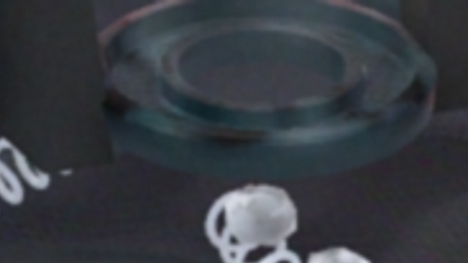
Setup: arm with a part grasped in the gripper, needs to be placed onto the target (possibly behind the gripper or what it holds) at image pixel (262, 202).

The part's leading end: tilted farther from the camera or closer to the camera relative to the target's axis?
Closer
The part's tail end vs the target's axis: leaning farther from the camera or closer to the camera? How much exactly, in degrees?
Farther, 9°
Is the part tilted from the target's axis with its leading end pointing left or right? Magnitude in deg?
Right, 1°
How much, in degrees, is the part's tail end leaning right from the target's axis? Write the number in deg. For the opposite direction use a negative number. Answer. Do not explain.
-1
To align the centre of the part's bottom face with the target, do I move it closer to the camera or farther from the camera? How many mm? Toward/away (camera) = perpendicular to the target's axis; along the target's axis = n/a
Closer, 0.7 mm
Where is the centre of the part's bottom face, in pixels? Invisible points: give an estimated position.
(263, 98)
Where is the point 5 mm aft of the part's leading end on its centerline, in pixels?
(262, 65)
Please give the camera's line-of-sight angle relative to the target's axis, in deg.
52°
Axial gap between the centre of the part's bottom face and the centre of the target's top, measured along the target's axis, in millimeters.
17.9 mm
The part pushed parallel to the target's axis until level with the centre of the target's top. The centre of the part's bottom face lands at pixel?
(265, 199)
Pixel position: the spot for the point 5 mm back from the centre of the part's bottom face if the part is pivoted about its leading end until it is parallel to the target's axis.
(263, 68)
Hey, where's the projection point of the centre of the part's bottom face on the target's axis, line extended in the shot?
(260, 101)
